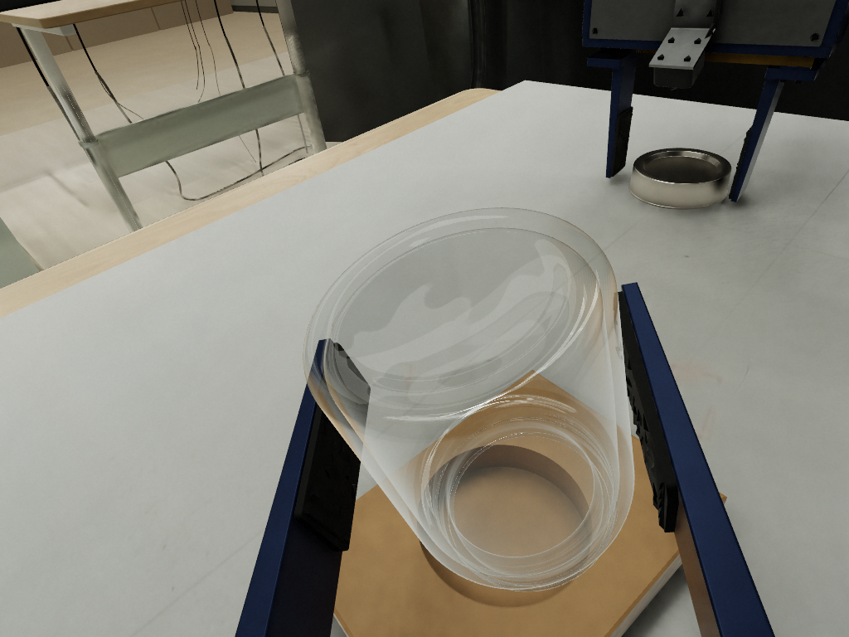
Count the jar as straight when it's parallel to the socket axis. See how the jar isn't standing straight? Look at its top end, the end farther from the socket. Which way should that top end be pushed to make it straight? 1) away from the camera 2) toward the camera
1
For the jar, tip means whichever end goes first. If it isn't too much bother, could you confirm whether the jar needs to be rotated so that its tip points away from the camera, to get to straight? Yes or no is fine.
No
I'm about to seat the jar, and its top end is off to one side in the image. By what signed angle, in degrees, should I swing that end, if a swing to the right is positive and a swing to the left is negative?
11°
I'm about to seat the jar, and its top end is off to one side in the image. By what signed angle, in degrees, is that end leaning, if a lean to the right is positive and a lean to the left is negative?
-11°
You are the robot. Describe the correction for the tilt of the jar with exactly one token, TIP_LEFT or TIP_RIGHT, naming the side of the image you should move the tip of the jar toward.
TIP_LEFT
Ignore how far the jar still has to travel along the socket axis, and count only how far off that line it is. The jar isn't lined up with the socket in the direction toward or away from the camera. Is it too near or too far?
Too near
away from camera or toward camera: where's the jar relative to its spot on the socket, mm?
toward camera, 1.6 mm
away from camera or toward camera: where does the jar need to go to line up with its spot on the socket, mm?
away from camera, 1.6 mm
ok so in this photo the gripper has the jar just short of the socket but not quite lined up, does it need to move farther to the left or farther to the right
farther to the left
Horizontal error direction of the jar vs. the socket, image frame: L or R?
R
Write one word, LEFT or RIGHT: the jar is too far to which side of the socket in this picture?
RIGHT
